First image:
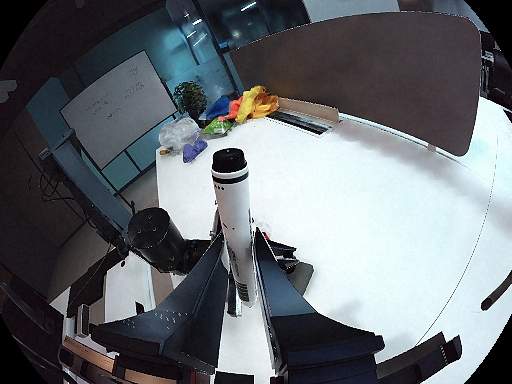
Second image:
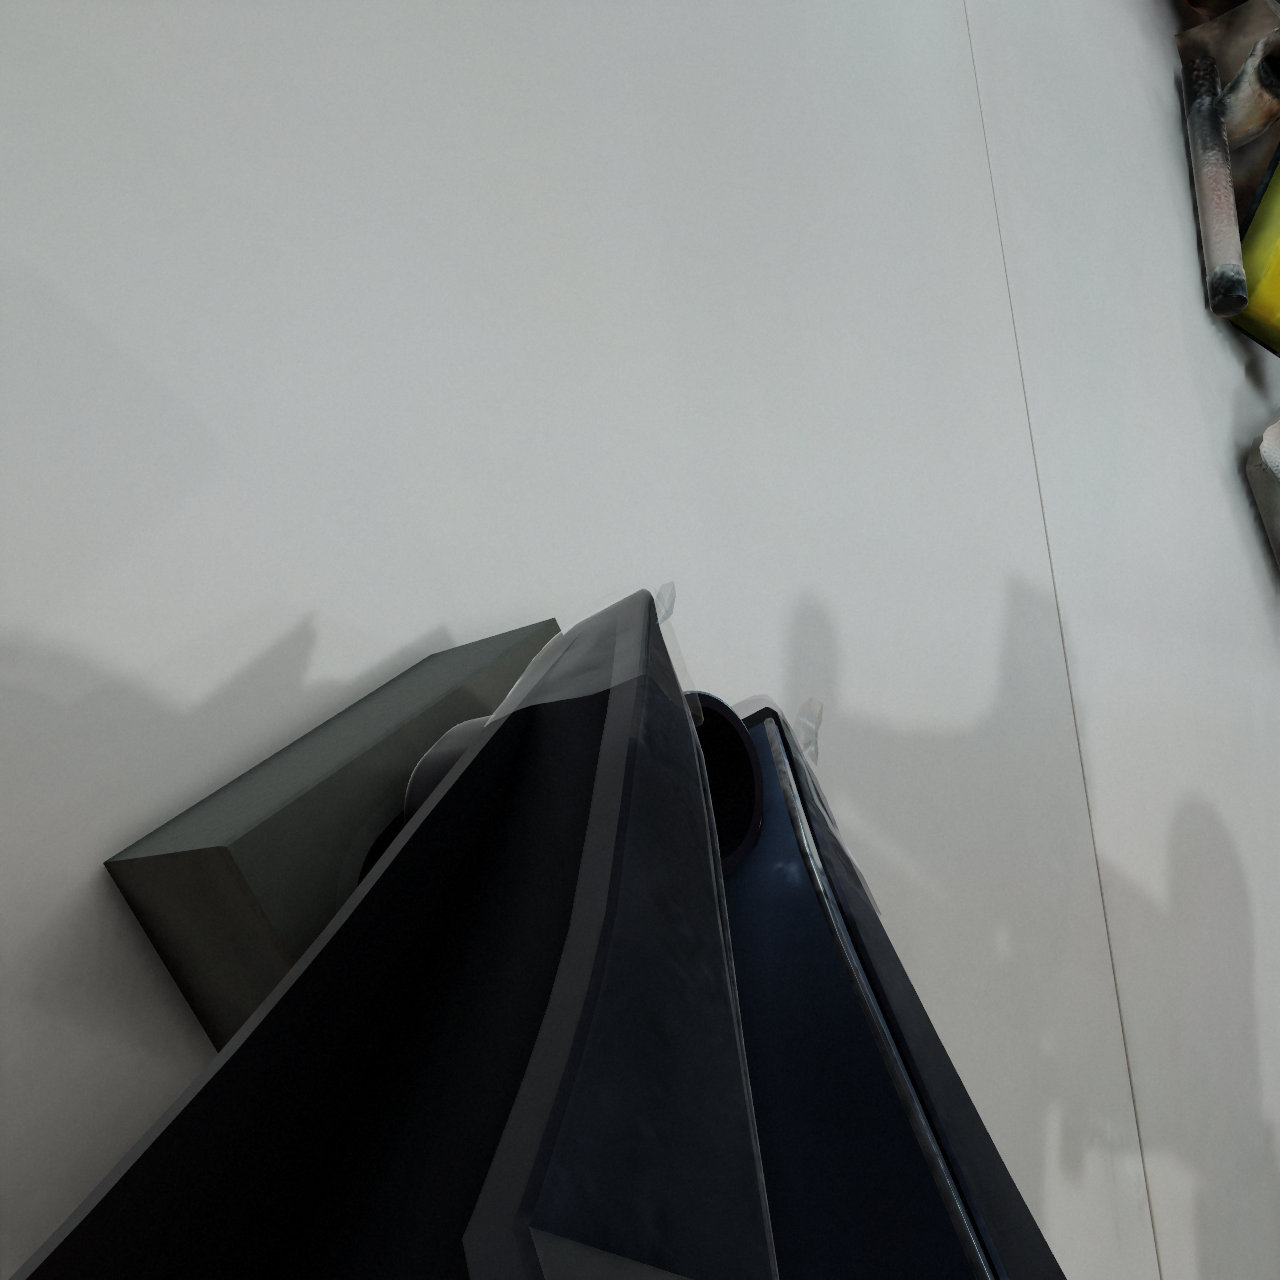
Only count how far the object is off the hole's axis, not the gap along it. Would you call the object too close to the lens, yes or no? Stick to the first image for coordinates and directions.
No
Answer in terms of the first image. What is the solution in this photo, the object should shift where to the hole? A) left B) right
A
